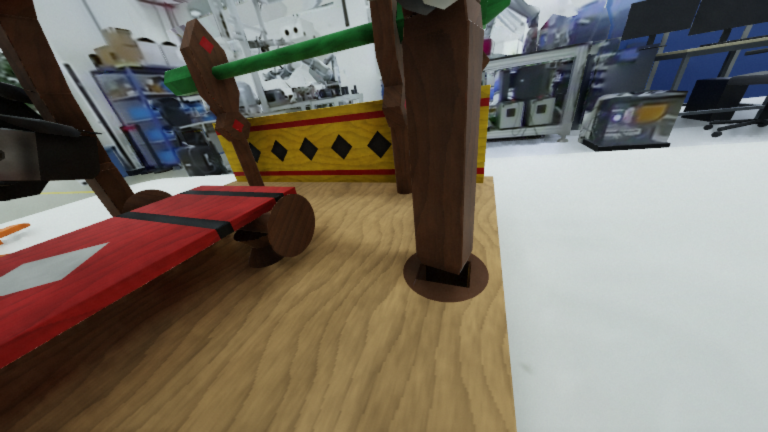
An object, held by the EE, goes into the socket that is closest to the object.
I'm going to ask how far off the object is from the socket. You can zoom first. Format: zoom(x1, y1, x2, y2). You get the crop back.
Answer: zoom(340, 100, 570, 330)
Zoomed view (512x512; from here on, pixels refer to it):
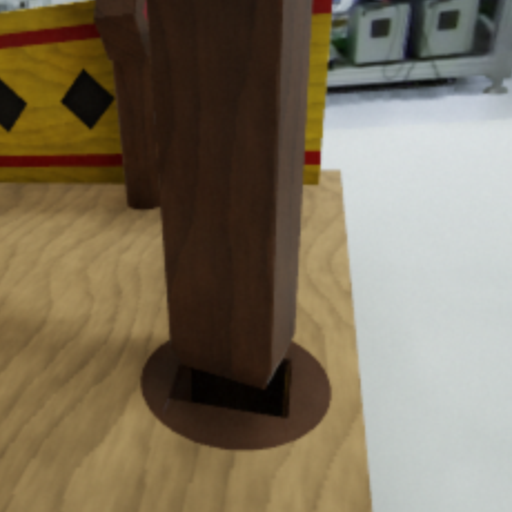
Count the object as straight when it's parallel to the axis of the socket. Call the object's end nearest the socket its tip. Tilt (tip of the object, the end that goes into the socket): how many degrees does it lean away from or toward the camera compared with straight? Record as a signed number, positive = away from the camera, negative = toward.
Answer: -2.1°
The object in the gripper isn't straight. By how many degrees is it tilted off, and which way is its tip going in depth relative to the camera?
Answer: 2.1°, tip toward the camera
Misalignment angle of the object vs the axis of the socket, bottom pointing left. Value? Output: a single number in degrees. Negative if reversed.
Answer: -0.1
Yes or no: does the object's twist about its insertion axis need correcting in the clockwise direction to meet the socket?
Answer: No
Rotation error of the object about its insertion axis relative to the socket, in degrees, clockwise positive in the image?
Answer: +13.5
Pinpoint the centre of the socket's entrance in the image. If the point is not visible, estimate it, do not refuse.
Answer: [231, 378]
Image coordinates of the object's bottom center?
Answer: [232, 361]
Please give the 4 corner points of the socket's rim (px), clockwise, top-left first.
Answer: [189, 348], [289, 361], [283, 415], [171, 396]
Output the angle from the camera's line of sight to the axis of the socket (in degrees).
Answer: 49.2
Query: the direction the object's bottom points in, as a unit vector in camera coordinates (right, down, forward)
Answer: [0.12, 0.90, 0.42]
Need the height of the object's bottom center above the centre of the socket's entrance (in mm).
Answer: 3.4
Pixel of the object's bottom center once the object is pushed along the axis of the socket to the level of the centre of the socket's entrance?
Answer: [232, 378]
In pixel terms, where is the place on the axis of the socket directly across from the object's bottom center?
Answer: [231, 360]
